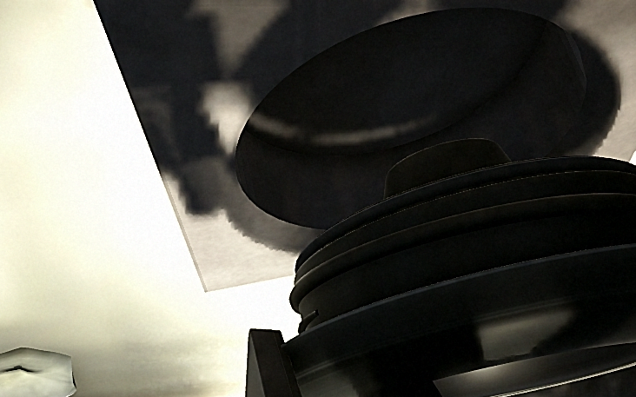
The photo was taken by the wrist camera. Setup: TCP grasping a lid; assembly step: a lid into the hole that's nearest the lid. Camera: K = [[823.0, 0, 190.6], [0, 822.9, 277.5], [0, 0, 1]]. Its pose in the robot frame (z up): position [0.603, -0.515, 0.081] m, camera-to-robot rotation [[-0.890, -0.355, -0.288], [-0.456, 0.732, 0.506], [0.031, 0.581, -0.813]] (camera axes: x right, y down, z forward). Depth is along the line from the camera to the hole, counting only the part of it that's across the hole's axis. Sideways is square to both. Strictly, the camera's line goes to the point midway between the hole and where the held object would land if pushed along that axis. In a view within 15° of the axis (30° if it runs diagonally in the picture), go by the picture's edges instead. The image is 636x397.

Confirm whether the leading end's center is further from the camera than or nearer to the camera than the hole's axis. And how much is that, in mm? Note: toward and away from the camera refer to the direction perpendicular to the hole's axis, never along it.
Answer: 0.9 mm nearer

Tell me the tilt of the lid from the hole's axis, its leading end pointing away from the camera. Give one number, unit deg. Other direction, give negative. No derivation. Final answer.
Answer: -11

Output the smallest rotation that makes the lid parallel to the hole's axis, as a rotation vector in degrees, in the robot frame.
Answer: [8, 7, 0]

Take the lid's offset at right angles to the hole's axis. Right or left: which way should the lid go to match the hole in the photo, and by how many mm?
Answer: Left, 5.1 mm

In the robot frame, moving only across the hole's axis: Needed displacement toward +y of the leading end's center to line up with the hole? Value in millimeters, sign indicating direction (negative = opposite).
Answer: 4.5

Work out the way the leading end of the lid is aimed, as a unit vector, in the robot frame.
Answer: [0.40, -0.47, -0.79]
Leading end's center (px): (441, 163)
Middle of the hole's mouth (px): (407, 139)
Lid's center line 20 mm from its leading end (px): (465, 250)
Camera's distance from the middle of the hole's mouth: 19.3 cm
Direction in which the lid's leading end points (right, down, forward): [-0.17, -0.94, 0.29]
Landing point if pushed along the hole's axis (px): (430, 129)
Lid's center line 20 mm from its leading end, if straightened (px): (467, 243)
